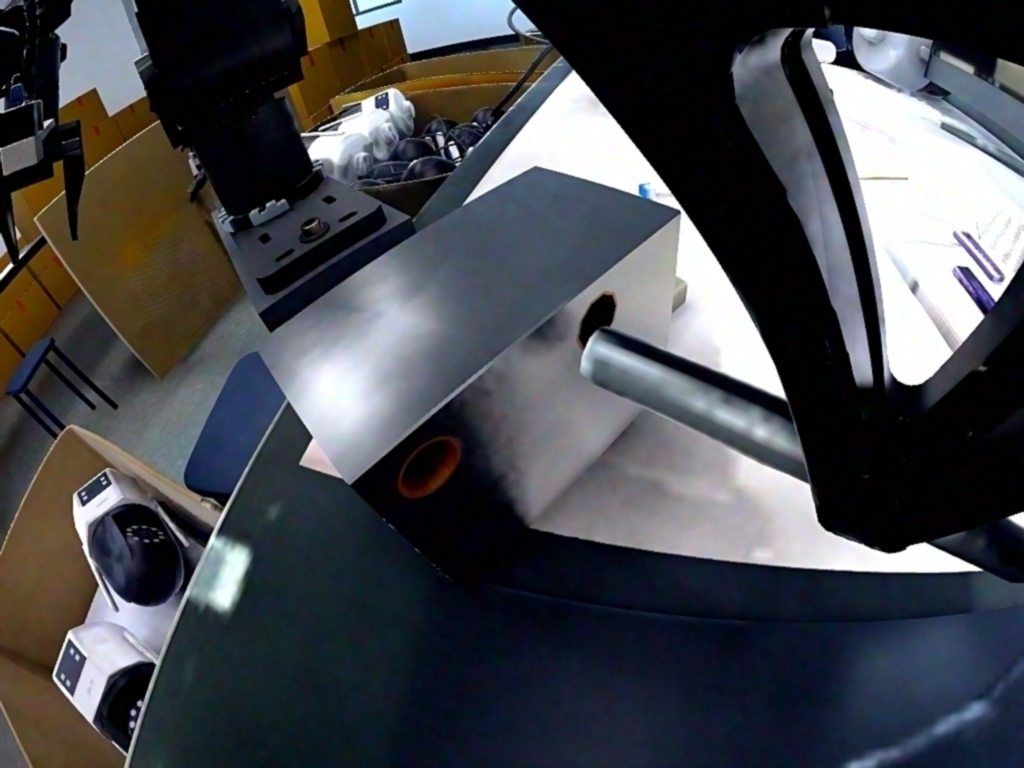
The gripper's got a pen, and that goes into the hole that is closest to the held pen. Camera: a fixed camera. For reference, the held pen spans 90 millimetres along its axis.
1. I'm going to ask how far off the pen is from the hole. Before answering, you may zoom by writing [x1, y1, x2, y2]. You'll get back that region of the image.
[410, 190, 790, 570]
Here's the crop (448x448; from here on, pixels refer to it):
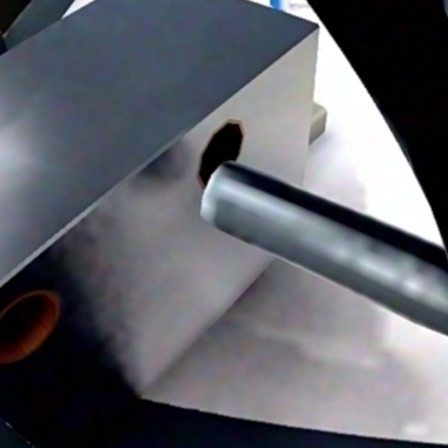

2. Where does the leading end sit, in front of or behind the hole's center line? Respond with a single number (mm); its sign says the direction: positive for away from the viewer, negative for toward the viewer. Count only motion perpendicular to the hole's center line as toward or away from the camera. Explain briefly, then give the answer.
Leading end at (218, 192), hole at (221, 154)
Gap along the axis ≈ 5.3 mm
Pushed straight in, it lands at (190, 175)
Its miss has a component of 17.5 px toward the viewer
Scale that way ≈ 3.21 px/mm
Offset = 17.5 / 3.21 = 5.5 mm
Final answer: -5.5

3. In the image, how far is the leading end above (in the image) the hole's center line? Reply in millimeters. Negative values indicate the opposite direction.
-5.0

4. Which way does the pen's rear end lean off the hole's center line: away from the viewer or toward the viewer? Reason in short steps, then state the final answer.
If it were straight, the pen would be seen about 64° from end-on
It's seen about 67° from end-on
Its rear end leans 67 - 64 = 3° away from the viewer, so its leading end points toward the viewer
Final answer: away
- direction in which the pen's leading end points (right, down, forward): [-0.77, -0.38, 0.51]
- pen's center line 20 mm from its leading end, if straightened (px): (340, 265)
